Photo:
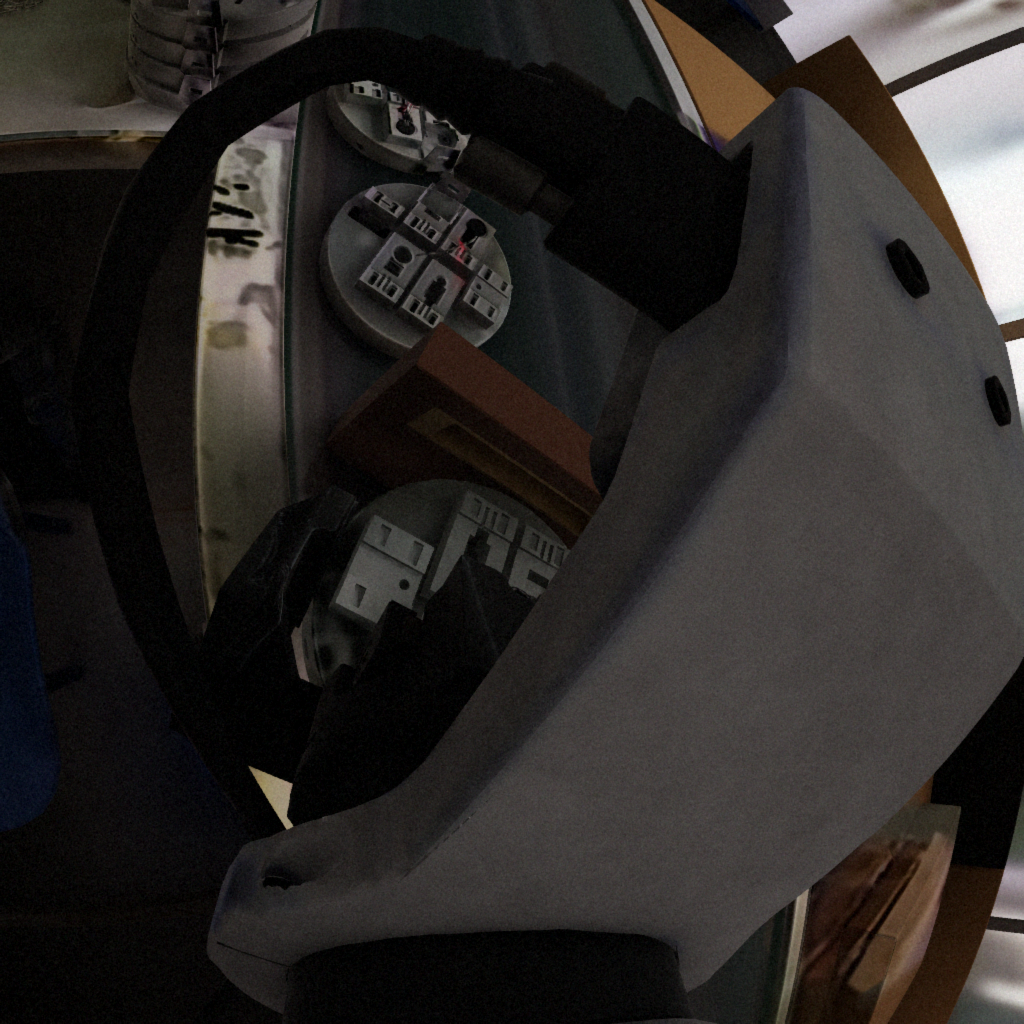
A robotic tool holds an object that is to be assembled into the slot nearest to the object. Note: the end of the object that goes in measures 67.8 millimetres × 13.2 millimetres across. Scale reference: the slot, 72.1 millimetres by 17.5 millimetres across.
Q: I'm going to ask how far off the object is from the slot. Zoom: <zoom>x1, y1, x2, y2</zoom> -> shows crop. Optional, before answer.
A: <zoom>340, 300, 700, 660</zoom>
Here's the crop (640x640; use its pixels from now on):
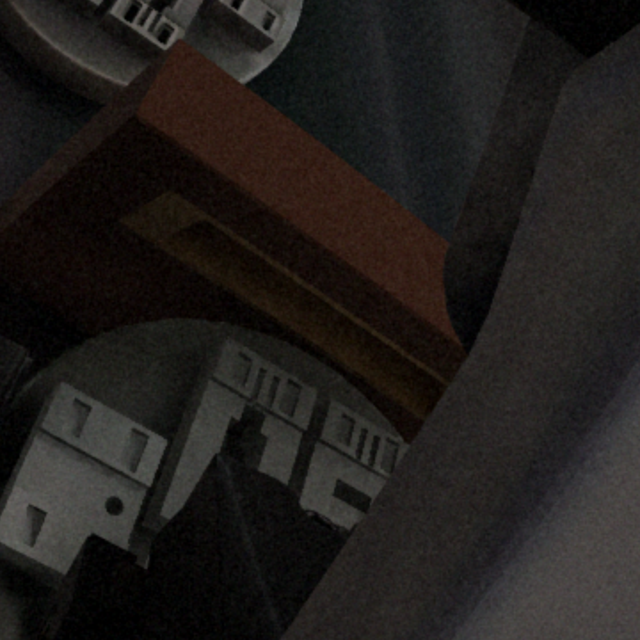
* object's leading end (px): (299, 368)
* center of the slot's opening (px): (326, 328)
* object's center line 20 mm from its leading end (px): (274, 447)
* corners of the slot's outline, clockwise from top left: (158, 241), (201, 217), (478, 408), (423, 415)
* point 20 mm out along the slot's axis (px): (291, 417)
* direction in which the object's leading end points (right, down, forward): [0.24, -0.79, 0.57]
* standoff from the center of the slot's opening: 4.2 mm
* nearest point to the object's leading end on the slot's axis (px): (319, 346)
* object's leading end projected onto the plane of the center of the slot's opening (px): (306, 351)

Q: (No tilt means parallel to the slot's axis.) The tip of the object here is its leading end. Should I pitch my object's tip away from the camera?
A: No.

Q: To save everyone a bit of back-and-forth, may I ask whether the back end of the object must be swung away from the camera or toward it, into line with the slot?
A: Away

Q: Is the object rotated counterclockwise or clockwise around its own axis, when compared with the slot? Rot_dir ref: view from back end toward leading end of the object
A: counterclockwise

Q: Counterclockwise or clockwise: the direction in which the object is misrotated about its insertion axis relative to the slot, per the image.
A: counterclockwise

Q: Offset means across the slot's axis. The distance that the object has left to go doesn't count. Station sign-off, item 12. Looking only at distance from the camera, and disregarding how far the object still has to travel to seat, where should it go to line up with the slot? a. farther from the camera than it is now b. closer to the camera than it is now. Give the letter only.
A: b

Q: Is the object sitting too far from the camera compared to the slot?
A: Yes

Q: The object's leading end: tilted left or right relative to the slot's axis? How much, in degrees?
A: left, 4°

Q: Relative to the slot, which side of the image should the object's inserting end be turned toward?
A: Right
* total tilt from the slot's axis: 14°
